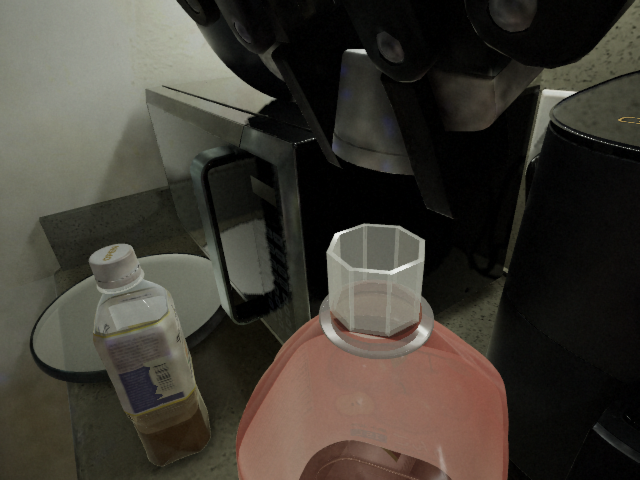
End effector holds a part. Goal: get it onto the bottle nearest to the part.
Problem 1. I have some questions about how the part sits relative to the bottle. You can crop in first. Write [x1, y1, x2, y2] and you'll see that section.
[260, 120, 500, 360]
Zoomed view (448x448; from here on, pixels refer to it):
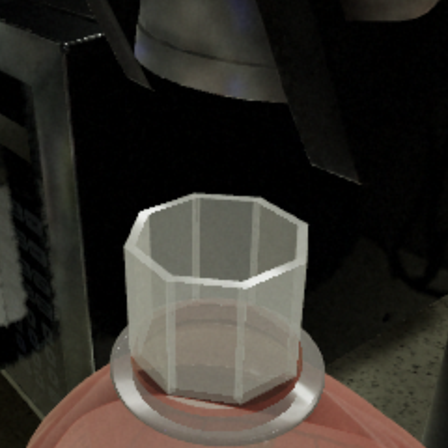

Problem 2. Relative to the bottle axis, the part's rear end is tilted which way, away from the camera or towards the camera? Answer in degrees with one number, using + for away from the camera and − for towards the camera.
2

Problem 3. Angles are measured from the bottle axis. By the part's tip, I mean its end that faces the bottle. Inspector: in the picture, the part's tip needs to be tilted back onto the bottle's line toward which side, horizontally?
Right

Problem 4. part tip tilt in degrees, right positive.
-7

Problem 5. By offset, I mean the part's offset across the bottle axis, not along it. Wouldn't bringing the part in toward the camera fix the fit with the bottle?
Yes

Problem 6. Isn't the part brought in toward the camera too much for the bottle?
No
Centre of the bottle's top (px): (217, 235)
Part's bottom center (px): (248, 65)
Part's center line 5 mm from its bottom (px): (254, 28)
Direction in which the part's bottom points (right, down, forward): [-0.07, 0.87, 0.48]
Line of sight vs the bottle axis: 60°
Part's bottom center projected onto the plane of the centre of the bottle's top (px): (243, 203)
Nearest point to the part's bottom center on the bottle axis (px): (219, 88)
